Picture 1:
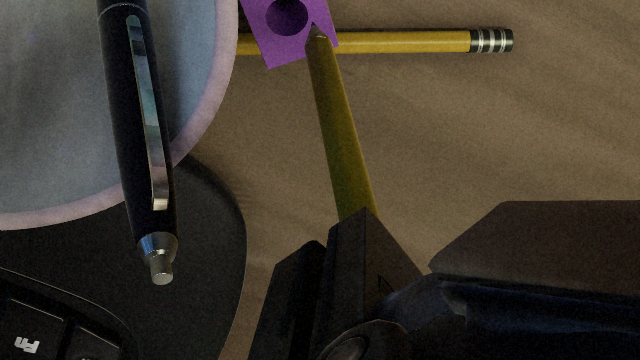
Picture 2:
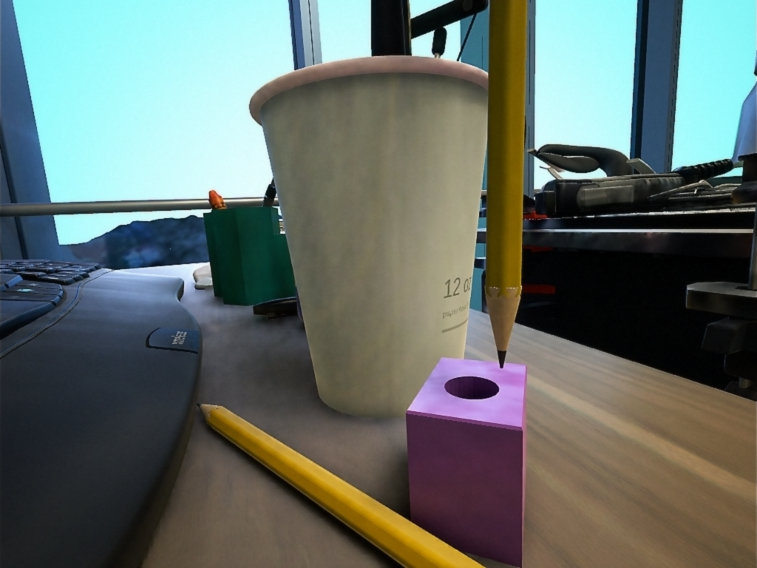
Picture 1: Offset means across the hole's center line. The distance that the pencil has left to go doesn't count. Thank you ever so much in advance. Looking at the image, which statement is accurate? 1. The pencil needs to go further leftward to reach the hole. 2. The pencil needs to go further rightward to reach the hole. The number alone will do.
1
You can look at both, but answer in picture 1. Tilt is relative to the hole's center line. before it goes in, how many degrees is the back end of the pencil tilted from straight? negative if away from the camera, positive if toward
+4°
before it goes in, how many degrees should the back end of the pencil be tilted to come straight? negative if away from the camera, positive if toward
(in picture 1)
-4°
